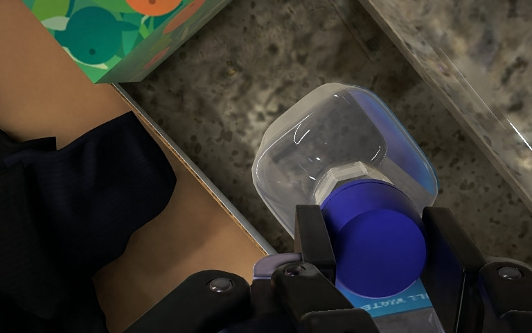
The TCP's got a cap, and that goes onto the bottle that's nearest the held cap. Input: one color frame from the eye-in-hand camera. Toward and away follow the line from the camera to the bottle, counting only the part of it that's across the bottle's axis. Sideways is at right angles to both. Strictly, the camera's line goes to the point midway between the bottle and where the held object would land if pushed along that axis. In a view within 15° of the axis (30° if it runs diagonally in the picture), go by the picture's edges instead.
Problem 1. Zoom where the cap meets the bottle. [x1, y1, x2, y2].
[270, 110, 460, 300]
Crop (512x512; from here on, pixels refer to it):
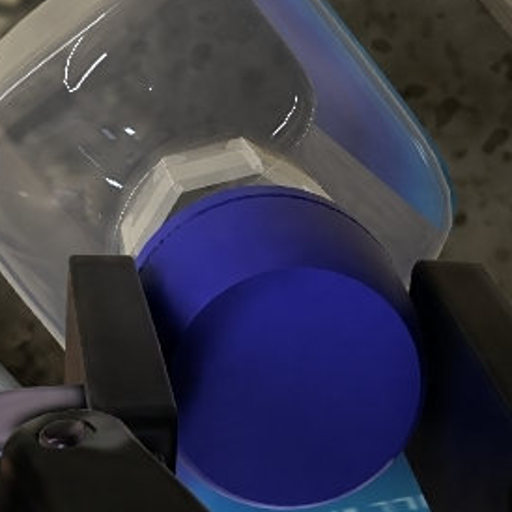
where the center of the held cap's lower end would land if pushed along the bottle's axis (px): (253, 311)
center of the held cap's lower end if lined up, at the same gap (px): (246, 281)
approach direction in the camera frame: [0.04, -0.16, 0.99]
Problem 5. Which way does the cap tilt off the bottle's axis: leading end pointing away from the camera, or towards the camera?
towards
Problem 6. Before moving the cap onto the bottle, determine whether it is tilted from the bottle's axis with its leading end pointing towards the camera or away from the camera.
towards
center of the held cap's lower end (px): (257, 319)
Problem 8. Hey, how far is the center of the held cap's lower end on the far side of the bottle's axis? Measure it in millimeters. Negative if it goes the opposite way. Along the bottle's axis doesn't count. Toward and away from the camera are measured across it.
4.5
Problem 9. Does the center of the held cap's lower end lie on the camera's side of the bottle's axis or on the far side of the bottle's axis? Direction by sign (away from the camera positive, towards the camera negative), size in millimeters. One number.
4.5
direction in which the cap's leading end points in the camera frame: [0.00, -0.22, 0.98]
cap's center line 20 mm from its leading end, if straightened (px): (283, 372)
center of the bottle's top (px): (242, 273)
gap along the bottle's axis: 3.5 mm
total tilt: 4.0°
